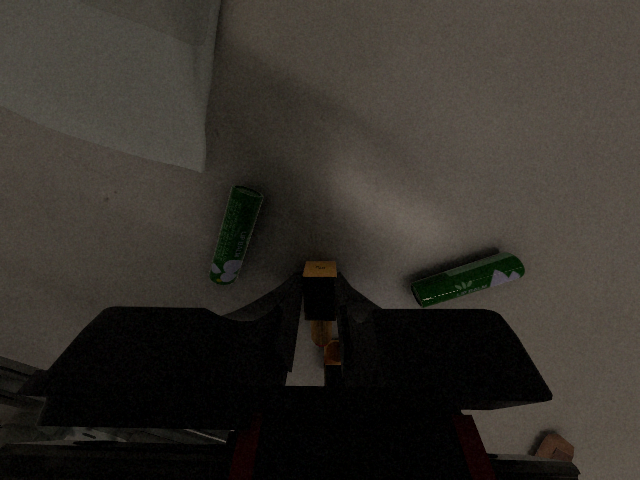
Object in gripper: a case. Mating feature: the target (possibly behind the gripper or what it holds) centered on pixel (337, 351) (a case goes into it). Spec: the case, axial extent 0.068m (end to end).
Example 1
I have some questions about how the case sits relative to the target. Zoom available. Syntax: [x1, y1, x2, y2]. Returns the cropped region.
[270, 250, 410, 390]
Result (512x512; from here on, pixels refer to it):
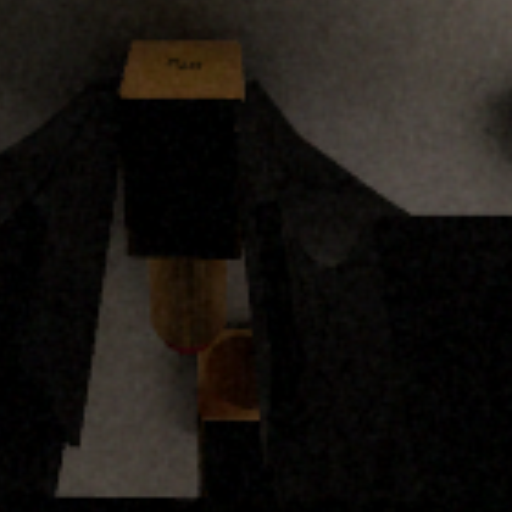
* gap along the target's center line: 0.0098 m
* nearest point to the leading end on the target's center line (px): (247,336)
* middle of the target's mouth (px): (247,369)
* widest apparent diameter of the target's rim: 86 px
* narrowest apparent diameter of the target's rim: 73 px
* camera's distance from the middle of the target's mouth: 18.7 cm
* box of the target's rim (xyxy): [205, 334, 290, 408]
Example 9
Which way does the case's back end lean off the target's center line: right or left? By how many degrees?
0°
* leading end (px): (188,332)
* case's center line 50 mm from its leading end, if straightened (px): (183,143)
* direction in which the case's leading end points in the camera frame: [0.02, 0.94, 0.35]
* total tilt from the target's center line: 1°
